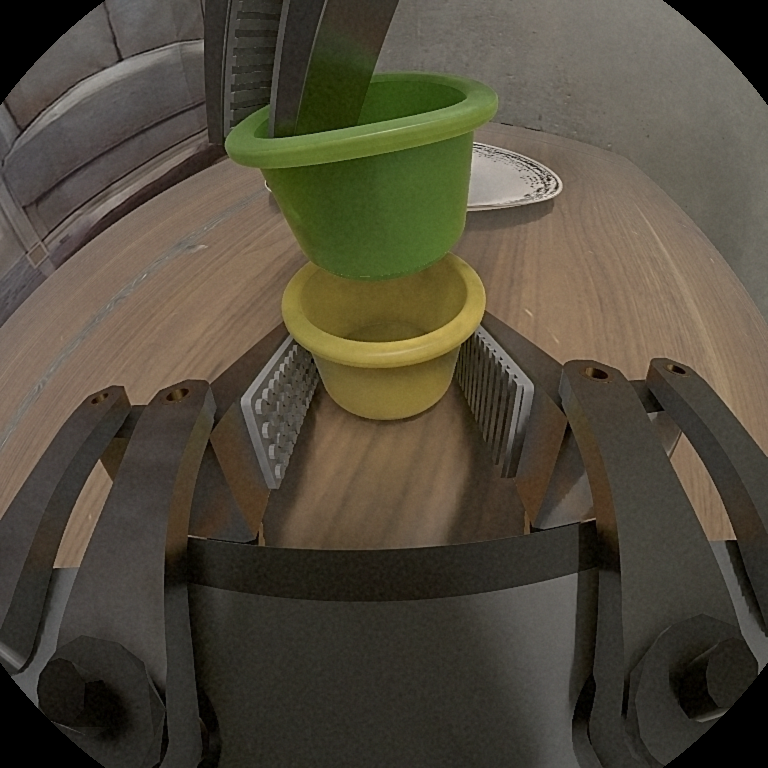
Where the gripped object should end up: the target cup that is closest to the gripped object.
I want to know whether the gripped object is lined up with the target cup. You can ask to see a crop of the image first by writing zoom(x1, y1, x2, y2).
zoom(200, 30, 630, 460)
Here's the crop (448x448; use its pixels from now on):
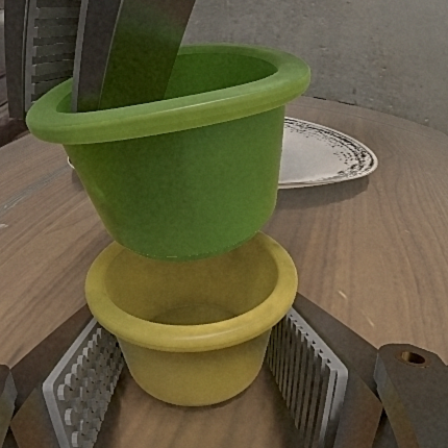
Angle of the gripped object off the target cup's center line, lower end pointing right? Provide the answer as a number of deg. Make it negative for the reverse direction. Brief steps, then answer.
Lower end at [190, 207]
30 mm back along its center line: [166, 87]
If it were straight, that would be at [182, 81]
The difference has a component of 15.5 px left
At about 5.35 px/mm, that's 15.5 / 5.35 = 2.9 mm
Its upper end leans asin(2.9 / 30) = 6° that way, so its lower end points right
=> 6
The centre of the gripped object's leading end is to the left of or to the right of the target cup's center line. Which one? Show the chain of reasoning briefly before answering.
Lower end at [190, 207], target cup at [190, 262]
Gap along the axis ≈ 14.7 mm
Pushed straight in, it lands at [192, 258]
Its miss has a component of 3.1 px right
Scale that way ≈ 3.91 px/mm
Offset = 3.1 / 3.91 = 0.8 mm
=> right
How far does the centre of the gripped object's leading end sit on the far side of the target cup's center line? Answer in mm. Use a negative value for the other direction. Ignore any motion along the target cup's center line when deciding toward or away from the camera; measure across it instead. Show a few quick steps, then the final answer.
Lower end at [190, 207], target cup at [190, 262]
Gap along the axis ≈ 14.7 mm
Pushed straight in, it lands at [192, 258]
Its miss has a component of 3.8 px to the far side
Scale that way ≈ 2.13 px/mm
Offset = 3.8 / 2.13 = 1.8 mm
=> 1.8
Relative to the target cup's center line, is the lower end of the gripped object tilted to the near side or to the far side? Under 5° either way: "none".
far side
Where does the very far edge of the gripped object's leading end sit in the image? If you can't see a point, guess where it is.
[186, 170]
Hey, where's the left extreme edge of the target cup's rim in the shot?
[103, 270]
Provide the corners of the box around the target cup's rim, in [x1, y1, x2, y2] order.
[102, 222, 278, 324]
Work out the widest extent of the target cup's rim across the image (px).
176 px
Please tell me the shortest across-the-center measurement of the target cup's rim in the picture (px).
101 px
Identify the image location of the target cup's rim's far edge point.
[187, 222]
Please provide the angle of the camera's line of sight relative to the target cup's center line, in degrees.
56°
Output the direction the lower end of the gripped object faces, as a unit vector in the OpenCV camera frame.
[0.14, 0.44, 0.89]
